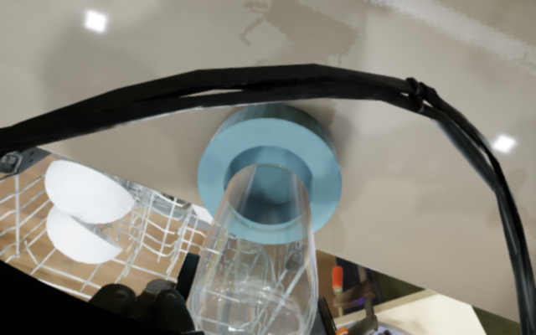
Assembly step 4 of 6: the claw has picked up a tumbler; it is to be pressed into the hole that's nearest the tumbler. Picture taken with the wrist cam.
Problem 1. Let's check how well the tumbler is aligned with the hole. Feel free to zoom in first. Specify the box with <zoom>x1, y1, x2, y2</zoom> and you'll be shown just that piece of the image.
<zoom>90, 5, 420, 335</zoom>
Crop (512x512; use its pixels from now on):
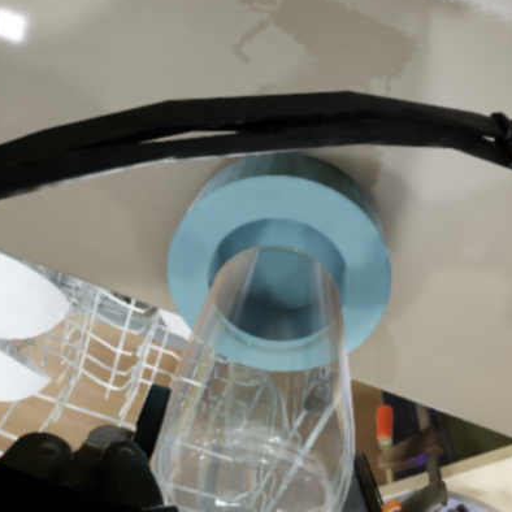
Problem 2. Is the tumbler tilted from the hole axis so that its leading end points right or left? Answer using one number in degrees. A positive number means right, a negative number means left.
-1
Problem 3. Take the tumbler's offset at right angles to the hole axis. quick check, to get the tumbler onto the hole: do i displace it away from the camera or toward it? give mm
toward the camera, 8 mm
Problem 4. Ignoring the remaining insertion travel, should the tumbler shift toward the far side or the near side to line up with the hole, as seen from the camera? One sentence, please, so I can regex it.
It should shift toward the near side.
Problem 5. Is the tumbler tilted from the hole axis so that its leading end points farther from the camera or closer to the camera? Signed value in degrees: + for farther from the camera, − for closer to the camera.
-3
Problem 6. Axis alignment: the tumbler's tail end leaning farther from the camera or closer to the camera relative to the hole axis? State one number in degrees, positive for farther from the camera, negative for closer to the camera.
+3
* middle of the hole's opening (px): (277, 283)
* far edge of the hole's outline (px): (268, 340)
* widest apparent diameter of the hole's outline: 142 px
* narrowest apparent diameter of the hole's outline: 122 px
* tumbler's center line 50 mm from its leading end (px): (265, 367)
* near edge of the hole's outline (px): (287, 218)
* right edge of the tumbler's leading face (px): (338, 310)
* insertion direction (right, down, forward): [0.08, -0.45, 0.89]
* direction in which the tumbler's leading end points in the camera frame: [0.08, -0.49, 0.87]
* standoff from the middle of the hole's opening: 4 mm
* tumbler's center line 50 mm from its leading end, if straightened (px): (265, 363)
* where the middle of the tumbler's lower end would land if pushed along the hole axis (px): (276, 296)
